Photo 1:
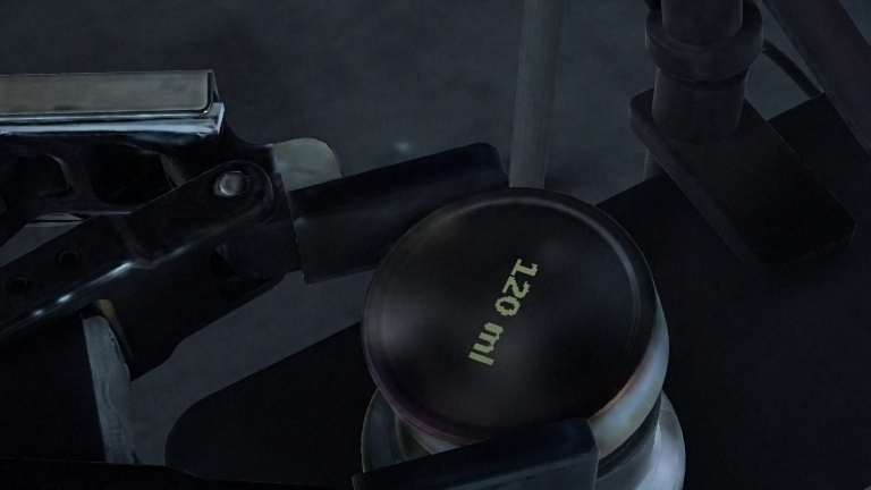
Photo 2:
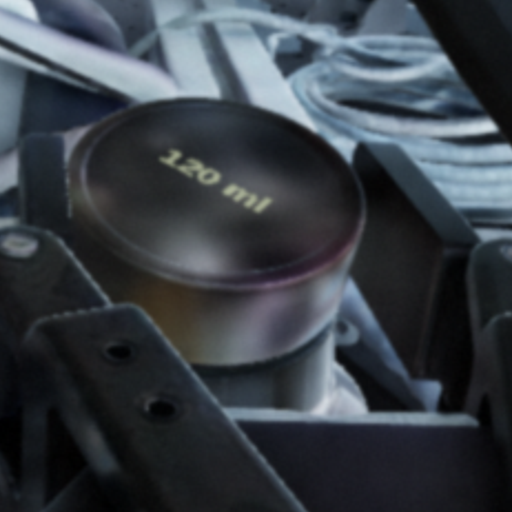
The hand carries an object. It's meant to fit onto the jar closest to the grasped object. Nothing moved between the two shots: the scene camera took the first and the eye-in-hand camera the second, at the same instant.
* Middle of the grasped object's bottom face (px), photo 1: [524, 352]
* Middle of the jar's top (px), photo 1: [527, 378]
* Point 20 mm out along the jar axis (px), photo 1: [531, 311]
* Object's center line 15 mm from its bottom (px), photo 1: [506, 315]
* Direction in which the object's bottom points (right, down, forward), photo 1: [0.25, 0.46, 0.85]
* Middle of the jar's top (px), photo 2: [199, 299]
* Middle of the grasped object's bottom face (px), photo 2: [200, 255]
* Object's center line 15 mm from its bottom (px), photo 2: [213, 186]
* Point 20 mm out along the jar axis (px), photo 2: [197, 193]
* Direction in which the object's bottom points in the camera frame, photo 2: [-0.03, 0.81, 0.58]
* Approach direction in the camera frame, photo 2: [0.07, 0.94, 0.33]
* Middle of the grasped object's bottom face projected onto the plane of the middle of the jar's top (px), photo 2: [200, 301]
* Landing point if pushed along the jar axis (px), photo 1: [523, 380]
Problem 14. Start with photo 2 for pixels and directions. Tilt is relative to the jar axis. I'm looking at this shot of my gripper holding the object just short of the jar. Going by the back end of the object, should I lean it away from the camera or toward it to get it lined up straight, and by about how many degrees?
Away from the camera, 15°
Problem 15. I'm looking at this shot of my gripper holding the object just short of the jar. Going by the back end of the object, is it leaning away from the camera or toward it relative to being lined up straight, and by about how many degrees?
Toward the camera, 15°
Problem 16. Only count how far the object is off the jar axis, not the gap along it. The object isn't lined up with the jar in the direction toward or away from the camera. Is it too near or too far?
Too near
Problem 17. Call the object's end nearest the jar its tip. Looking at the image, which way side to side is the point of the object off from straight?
Left
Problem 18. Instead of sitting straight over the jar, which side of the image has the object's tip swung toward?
Left
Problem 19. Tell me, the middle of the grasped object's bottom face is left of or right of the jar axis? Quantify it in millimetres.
Right, 0.3 mm
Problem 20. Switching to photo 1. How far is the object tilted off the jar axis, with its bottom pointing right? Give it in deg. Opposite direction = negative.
13
